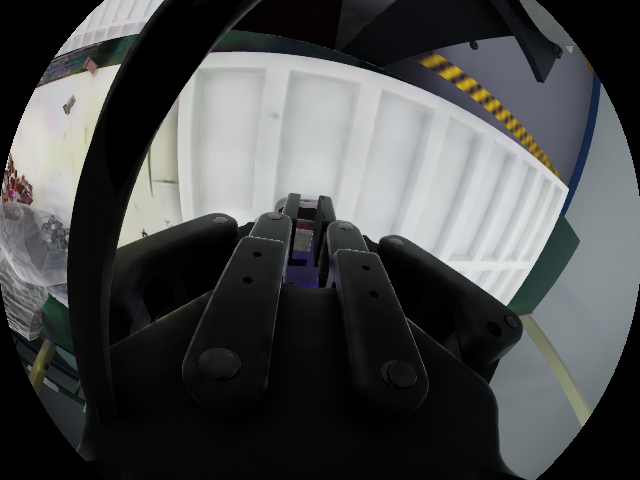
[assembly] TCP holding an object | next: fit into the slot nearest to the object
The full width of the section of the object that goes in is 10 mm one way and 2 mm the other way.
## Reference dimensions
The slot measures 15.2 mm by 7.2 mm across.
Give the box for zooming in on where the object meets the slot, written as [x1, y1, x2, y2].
[250, 210, 350, 310]
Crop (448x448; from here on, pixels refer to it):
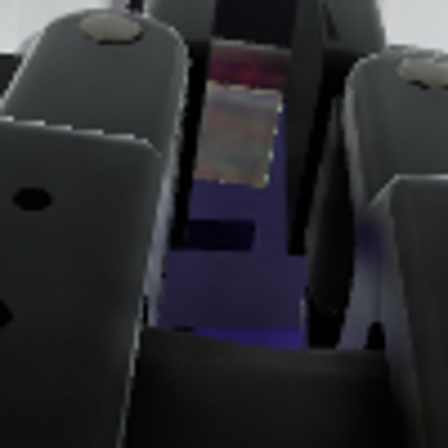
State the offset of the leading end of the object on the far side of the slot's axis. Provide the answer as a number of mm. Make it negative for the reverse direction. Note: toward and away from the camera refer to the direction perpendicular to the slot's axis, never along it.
-3
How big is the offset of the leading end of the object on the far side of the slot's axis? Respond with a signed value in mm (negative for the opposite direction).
-3
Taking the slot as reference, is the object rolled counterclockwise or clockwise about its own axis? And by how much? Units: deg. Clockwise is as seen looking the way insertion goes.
Clockwise, 7°
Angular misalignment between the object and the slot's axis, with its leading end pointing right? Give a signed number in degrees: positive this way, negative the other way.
-1
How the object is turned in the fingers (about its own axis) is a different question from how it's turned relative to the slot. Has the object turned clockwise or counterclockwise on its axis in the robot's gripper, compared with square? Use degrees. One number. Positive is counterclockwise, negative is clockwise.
1
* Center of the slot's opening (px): x=207, y=234
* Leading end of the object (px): x=228, y=180
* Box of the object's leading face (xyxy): [191, 170, 265, 189]
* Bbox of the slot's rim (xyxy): [154, 217, 263, 252]
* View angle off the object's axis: 56°
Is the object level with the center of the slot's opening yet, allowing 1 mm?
No
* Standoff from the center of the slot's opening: 12 mm
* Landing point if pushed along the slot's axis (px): x=218, y=247
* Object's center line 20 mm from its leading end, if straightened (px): x=248, y=48
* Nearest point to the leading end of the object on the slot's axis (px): x=217, y=167
